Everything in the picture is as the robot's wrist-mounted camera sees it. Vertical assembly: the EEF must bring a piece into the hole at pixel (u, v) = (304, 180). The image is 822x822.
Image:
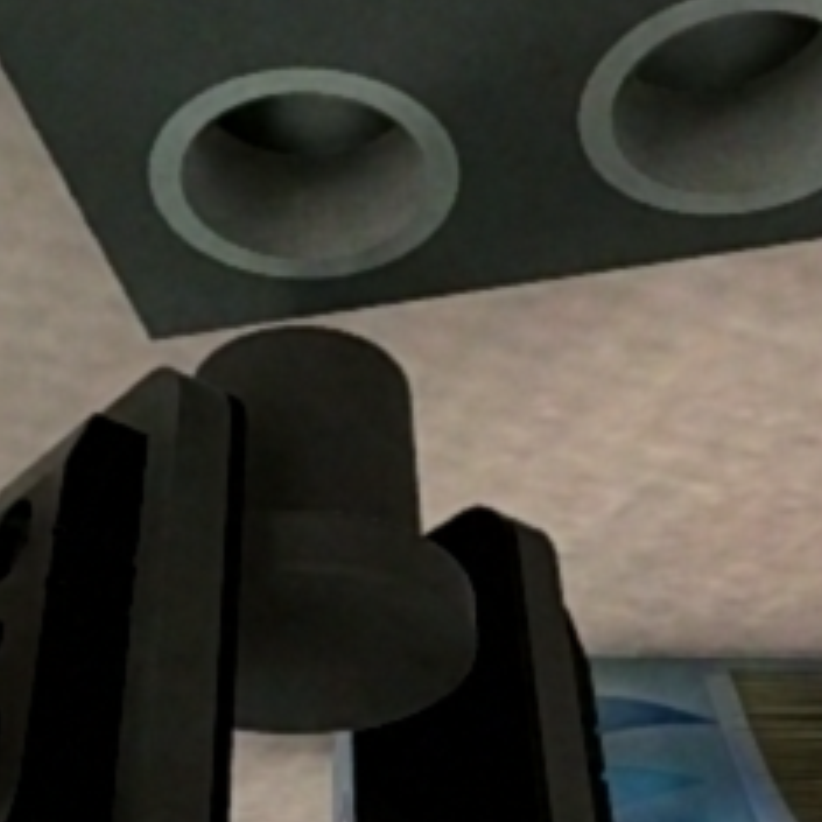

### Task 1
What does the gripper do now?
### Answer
Shift the piece 15.5 mm toward the viewer. Then guide it straight in.
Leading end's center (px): (300, 385)
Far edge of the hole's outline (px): (302, 260)
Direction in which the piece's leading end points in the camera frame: [-0.01, -0.69, 0.72]
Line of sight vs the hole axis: 48 degrees
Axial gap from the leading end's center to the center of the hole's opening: 12.4 mm
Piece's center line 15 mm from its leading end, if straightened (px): (297, 526)
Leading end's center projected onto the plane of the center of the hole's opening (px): (302, 283)
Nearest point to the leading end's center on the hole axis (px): (302, 284)
